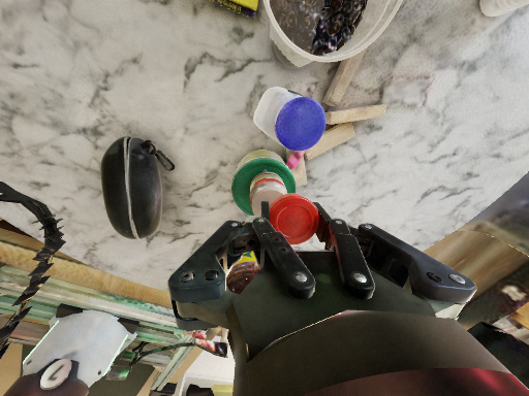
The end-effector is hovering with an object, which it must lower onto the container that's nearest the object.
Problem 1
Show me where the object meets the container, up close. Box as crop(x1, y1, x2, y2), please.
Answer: crop(210, 140, 340, 270)
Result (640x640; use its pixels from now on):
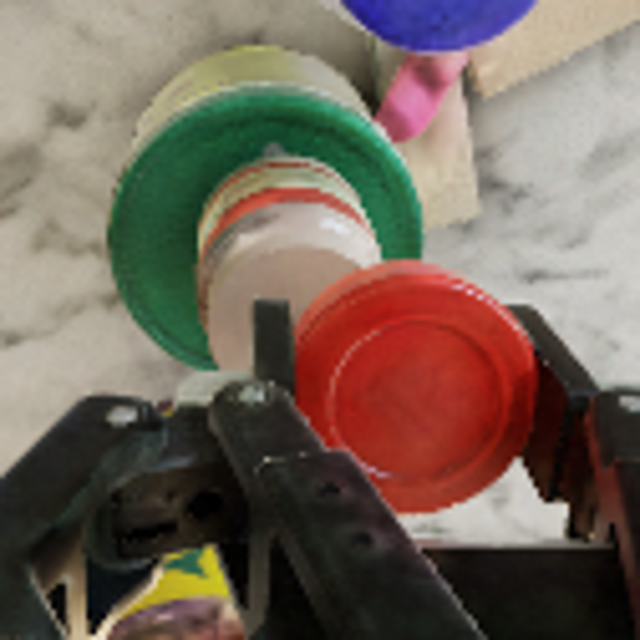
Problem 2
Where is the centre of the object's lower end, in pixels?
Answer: [399, 375]
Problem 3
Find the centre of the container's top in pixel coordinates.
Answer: [298, 328]
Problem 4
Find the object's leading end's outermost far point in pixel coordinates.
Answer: [426, 479]
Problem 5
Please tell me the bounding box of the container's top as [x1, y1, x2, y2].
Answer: [206, 245, 388, 403]
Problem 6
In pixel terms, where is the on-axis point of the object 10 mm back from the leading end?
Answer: [410, 394]
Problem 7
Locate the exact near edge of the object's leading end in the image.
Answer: [371, 264]
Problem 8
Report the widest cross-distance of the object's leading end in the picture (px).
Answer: 237
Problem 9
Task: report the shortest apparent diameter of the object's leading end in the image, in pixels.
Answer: 219
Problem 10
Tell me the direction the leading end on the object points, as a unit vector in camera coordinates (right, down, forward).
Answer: [-0.03, -0.24, 0.97]
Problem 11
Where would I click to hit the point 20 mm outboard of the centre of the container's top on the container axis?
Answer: [307, 379]
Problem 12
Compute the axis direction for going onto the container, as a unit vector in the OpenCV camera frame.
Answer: [-0.06, -0.45, 0.89]
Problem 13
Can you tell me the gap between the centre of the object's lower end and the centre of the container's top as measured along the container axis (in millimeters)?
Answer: 29
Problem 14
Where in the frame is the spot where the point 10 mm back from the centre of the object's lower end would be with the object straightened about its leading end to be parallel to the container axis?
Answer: [410, 406]
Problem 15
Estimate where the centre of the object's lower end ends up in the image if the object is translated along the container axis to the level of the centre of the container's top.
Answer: [374, 302]
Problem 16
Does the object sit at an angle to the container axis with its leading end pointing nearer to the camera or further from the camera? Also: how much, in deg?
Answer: 13 deg further
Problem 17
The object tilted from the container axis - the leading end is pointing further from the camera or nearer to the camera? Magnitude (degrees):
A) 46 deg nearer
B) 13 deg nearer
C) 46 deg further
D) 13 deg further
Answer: D
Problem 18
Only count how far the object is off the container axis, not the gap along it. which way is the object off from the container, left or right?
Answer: right
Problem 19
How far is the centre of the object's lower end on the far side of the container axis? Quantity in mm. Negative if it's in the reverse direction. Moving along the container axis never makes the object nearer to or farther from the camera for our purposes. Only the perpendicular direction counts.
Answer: -2
